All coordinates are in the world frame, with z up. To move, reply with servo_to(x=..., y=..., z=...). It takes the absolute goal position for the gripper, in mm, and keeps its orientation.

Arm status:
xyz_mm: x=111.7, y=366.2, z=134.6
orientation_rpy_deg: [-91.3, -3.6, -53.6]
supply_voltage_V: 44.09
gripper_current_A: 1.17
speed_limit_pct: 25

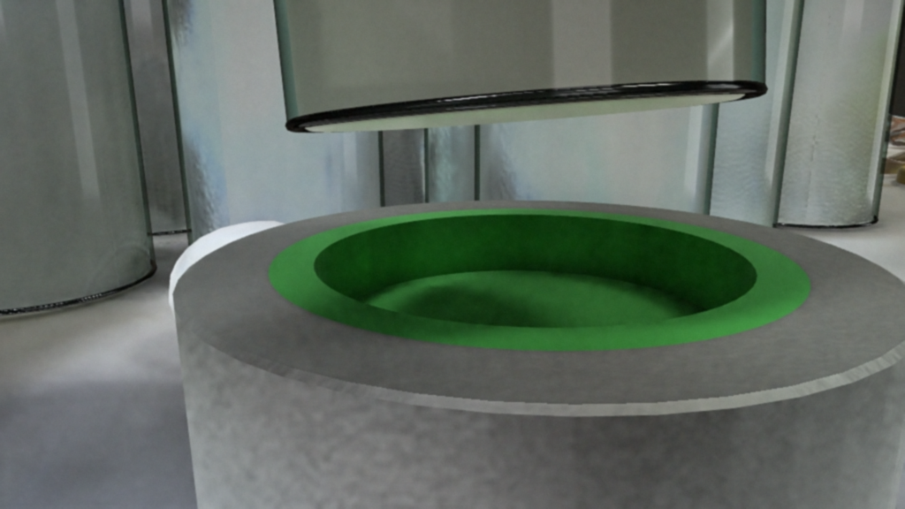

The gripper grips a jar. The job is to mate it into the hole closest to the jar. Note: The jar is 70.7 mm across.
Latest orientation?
[-91.3, -3.6, -53.6]
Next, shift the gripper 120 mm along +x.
servo_to(x=231.7, y=366.2, z=134.6)
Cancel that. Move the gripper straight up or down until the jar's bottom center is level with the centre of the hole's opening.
servo_to(x=111.7, y=366.2, z=111.5)
